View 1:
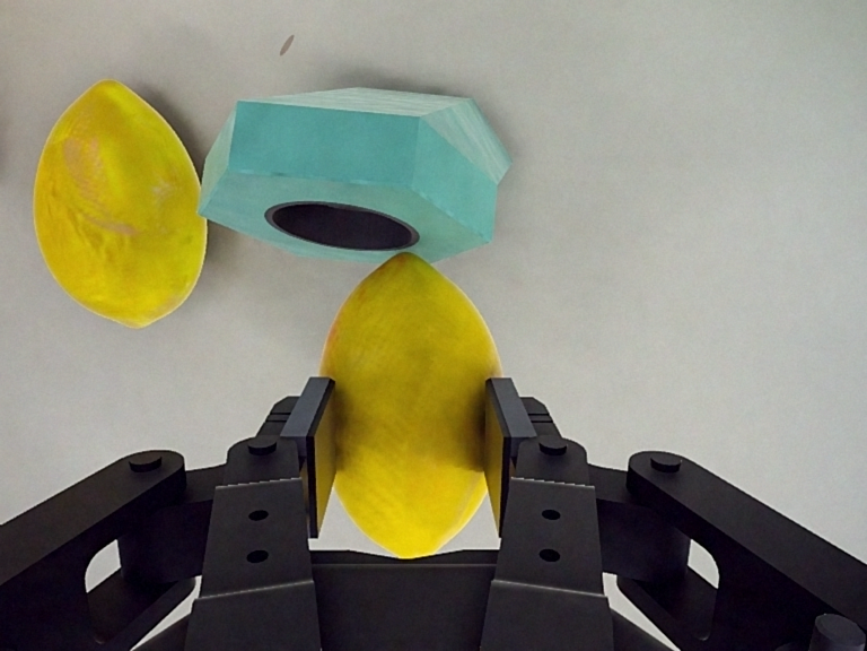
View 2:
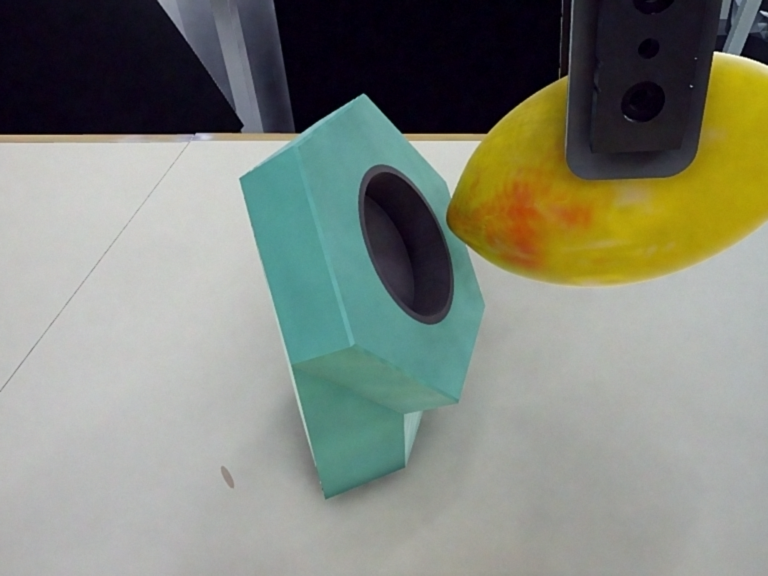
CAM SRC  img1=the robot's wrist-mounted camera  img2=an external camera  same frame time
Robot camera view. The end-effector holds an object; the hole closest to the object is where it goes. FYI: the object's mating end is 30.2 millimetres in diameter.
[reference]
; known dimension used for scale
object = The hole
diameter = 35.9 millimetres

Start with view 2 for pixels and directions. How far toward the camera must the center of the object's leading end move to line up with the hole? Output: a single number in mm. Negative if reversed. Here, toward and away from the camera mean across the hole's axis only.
16.6
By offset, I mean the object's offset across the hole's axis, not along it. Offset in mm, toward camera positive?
-16.6 mm
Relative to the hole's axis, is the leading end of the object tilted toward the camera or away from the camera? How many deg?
toward, 11 degrees
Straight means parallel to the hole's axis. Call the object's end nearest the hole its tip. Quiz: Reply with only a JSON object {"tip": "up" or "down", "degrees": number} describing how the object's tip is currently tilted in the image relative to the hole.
{"tip": "up", "degrees": 7}
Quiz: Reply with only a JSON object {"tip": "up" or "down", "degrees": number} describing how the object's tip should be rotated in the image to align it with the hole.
{"tip": "down", "degrees": 7}
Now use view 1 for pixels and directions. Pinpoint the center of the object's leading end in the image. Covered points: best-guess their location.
x=405, y=251
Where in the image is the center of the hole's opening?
x=343, y=229
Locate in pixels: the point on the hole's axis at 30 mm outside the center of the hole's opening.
x=328, y=344
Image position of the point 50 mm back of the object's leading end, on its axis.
x=411, y=442
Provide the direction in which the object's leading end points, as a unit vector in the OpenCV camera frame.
[-0.03, -1.00, -0.02]
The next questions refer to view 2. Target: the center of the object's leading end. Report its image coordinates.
x=446, y=222
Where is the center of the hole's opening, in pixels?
x=411, y=243
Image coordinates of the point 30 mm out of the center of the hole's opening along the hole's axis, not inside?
x=533, y=193
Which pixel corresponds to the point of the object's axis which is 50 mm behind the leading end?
x=659, y=165
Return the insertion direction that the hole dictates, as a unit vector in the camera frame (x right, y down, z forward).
[-0.80, 0.29, 0.52]
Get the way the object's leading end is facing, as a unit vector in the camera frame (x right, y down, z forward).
[-0.91, 0.21, 0.34]
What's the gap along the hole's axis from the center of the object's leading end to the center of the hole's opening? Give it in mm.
3.3 mm
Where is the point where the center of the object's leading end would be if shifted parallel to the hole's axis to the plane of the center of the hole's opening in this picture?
x=435, y=227
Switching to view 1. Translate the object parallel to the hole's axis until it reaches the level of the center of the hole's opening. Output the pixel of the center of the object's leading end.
x=406, y=239
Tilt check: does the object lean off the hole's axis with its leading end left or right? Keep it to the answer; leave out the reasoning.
left
